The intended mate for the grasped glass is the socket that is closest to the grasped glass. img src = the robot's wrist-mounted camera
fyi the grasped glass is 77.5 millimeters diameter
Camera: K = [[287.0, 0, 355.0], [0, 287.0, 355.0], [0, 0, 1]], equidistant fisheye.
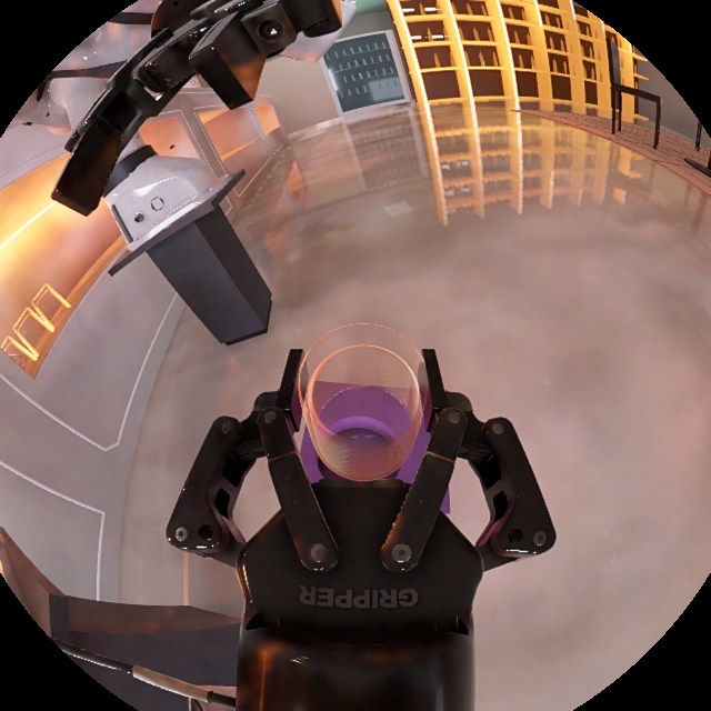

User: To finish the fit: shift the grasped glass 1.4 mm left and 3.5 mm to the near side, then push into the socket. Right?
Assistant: Not yet. That move goes the wrong way. Swing the grasped glass's rear end 13° to the far side, pivoting on its leading end. Move the grasped glass 1.4 mm left and 3.5 mm to the far side. Then push it straight in.
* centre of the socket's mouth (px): (359,453)
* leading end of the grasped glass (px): (363,430)
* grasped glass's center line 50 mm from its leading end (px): (363,407)
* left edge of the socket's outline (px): (316,447)
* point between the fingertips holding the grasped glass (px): (363,354)
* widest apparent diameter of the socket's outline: 87 px
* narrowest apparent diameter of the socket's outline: 78 px
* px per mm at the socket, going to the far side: 1.0
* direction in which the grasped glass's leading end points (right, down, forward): [0.03, 0.51, 0.86]

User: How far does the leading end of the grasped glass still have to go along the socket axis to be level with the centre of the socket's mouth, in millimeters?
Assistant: Hard to tell from this far: probably 47 to 75 mm. A closer look would settle it.
